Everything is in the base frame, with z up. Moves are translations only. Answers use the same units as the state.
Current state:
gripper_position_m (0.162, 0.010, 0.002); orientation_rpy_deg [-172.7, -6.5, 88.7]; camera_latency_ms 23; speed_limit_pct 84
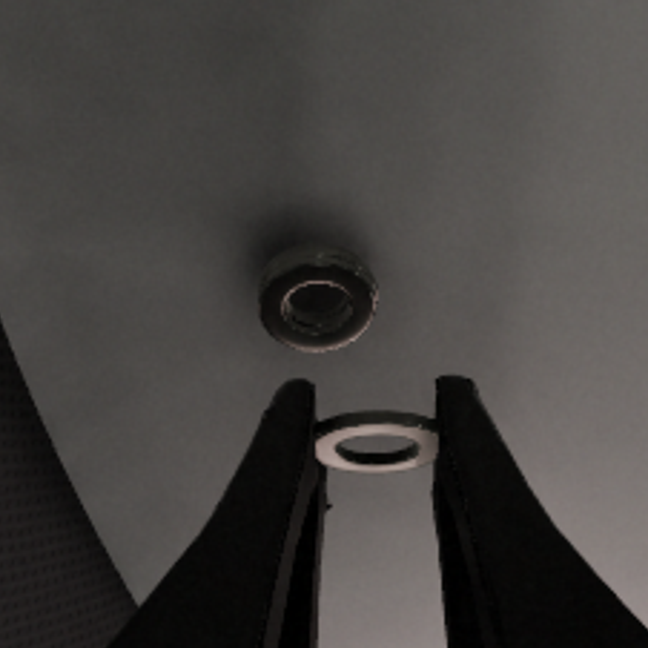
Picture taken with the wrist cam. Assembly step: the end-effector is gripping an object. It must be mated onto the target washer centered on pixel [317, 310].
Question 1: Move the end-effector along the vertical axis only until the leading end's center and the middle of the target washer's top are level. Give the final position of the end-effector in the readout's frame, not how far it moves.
(0.162, 0.010, -0.025)
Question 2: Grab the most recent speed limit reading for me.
84%
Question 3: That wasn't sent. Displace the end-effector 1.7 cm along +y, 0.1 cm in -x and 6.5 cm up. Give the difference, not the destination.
(-0.001, 0.017, 0.065)
